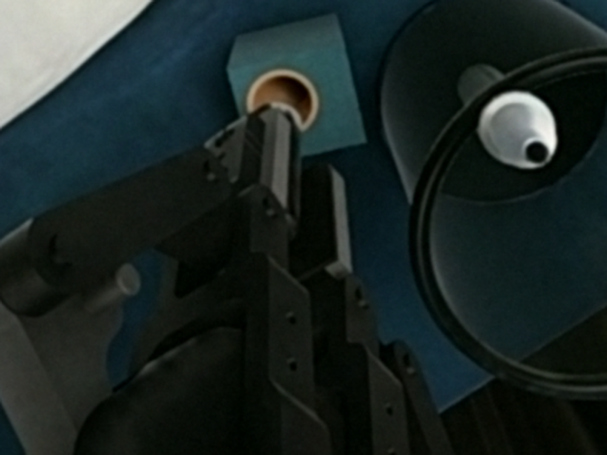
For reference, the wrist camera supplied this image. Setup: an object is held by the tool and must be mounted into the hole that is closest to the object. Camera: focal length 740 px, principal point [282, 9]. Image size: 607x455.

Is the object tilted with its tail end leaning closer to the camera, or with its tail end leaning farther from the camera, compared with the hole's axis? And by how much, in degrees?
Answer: farther, 14°
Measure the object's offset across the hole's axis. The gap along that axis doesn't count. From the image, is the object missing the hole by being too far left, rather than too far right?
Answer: Yes
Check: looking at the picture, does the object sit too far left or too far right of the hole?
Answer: Too far left
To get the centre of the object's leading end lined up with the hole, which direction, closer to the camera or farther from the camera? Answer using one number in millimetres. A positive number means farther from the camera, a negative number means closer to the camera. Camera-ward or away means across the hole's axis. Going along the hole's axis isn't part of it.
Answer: -5
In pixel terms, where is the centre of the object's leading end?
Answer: [275, 124]
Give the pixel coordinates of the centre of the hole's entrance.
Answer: [282, 103]
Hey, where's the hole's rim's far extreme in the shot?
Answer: [281, 132]
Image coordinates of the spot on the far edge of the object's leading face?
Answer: [274, 146]
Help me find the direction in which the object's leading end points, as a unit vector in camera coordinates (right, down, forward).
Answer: [0.03, -0.44, 0.90]
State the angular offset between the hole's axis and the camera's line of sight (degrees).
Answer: 19°
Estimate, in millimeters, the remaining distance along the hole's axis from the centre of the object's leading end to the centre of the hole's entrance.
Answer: 5 mm
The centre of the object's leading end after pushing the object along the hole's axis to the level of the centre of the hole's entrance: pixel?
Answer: [275, 118]
